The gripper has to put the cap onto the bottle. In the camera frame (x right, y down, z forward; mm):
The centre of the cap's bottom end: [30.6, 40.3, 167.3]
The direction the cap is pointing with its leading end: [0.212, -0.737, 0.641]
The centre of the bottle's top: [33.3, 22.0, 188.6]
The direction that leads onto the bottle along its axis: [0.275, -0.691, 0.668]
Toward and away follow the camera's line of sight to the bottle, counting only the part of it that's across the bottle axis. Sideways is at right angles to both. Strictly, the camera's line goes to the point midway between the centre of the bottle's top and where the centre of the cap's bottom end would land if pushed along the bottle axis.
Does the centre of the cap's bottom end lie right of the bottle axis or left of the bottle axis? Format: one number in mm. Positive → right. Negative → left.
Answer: 5.2

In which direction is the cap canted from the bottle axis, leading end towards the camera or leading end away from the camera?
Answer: towards

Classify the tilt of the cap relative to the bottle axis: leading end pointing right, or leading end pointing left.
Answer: left
